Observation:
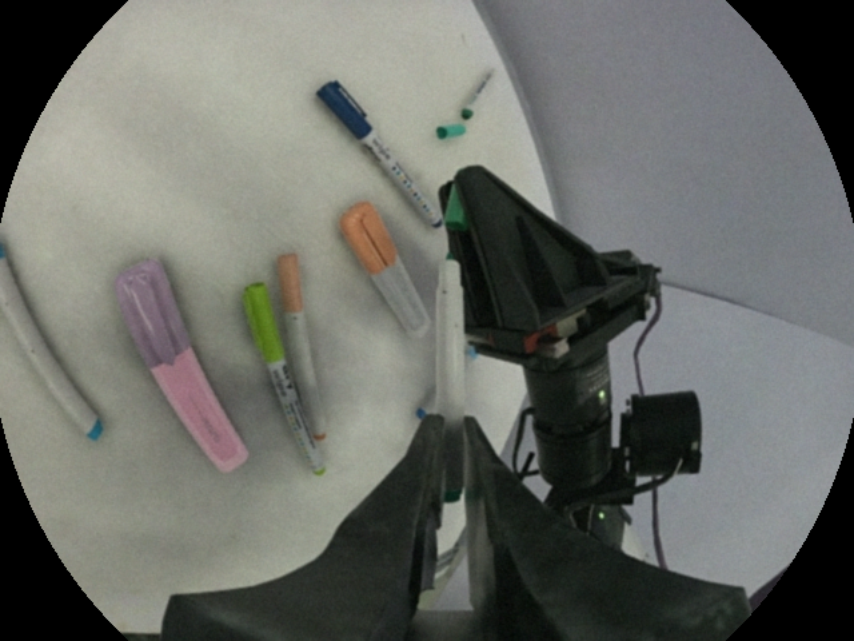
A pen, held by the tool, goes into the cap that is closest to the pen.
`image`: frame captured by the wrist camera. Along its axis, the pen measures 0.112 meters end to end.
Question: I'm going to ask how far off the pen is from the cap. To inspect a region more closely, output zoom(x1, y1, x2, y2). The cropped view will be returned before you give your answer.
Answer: zoom(350, 180, 490, 320)
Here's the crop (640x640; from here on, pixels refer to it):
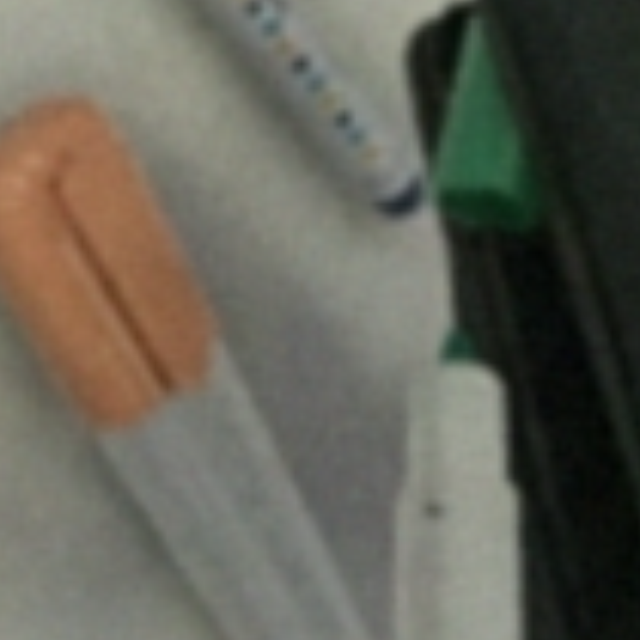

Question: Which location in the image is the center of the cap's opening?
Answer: x=481, y=207

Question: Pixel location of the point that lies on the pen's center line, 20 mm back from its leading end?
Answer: x=458, y=505

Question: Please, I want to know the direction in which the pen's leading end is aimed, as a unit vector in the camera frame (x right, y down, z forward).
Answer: [0.01, -0.96, 0.28]

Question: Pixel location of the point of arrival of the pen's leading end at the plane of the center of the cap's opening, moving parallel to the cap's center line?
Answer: x=483, y=213

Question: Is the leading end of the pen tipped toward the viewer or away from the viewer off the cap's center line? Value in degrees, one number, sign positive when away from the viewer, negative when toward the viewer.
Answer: 13.6

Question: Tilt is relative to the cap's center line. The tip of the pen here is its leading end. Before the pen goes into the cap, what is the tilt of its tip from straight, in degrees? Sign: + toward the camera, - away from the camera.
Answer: -13.6°

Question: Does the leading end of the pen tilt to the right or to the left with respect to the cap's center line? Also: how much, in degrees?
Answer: left, 12.7 degrees

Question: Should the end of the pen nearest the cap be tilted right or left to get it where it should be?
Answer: right
